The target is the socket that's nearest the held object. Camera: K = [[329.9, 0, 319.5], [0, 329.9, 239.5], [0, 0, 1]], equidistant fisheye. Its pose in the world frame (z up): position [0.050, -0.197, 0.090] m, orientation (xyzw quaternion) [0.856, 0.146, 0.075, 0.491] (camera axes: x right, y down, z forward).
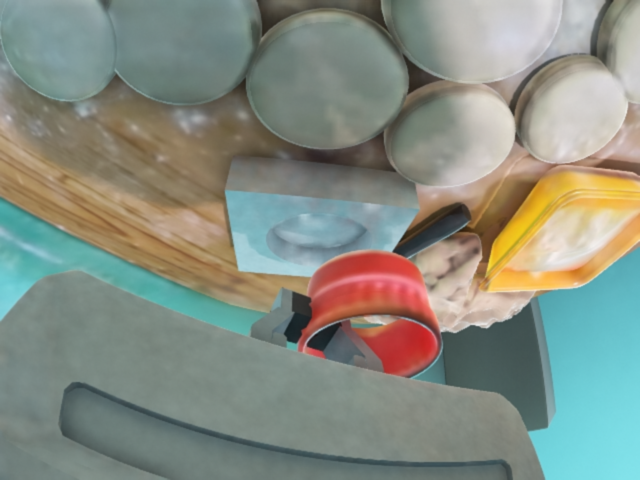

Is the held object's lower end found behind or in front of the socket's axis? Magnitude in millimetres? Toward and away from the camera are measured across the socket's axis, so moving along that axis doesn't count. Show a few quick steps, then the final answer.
Leading end at (366, 294), socket at (318, 243)
Gap along the axis ≈ 41.9 mm
Pushed straight in, it lands at (362, 230)
Its miss has a component of 12.7 px toward the viewer
Scale that way ≈ 0.81 px/mm
Offset = 12.7 / 0.81 = 15.7 mm
Final answer: In front, 15.7 mm

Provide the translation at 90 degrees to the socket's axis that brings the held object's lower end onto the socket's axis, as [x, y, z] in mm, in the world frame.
[-20.0, -25.1, 0.0]

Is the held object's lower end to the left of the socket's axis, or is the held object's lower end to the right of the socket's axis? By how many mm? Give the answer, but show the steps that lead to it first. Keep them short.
Leading end at (366, 294), socket at (318, 243)
Gap along the axis ≈ 41.9 mm
Pushed straight in, it lands at (362, 230)
Its miss has a component of 44.3 px to the right
Scale that way ≈ 1.58 px/mm
Offset = 44.3 / 1.58 = 28.0 mm
Final answer: Right, 28.0 mm

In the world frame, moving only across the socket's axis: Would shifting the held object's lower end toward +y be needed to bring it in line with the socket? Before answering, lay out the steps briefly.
Move to the right ≈ -28.0 mm, along [0.92, 0.38, 0.00]
Move away from the viewer ≈ 15.6 mm, along [0.38, -0.92, 0.00]
y: -28.0 × 0.38 + 15.6 × -0.92 = -25.0 mm
Final answer: No

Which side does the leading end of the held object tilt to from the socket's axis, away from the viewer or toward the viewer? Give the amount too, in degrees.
Away, 21 degrees

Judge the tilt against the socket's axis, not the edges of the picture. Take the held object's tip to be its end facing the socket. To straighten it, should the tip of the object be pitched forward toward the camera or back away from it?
The tip should be pitched forward toward the camera.

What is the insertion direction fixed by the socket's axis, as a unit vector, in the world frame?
[0.00, 0.00, -1.00]

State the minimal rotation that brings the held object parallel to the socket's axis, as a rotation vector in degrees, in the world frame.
[19, 8, 0]

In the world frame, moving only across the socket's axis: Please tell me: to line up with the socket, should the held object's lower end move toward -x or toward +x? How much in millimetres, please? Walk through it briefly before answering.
Move to the right ≈ -28.0 mm, along [0.92, 0.38, 0.00]
Move away from the viewer ≈ 15.6 mm, along [0.38, -0.92, 0.00]
x: -28.0 × 0.92 + 15.6 × 0.38 = -19.8 mm
Final answer: -x, 19.8 mm

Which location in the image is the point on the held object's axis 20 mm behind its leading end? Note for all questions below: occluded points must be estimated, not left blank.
(368, 323)

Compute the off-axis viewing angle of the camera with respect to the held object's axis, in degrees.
48 degrees

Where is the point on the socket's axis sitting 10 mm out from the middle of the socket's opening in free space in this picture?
(318, 257)

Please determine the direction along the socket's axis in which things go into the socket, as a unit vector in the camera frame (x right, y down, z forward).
[0.02, -0.86, 0.51]

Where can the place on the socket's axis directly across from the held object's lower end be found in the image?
(317, 304)

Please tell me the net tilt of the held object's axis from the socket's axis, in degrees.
21 degrees
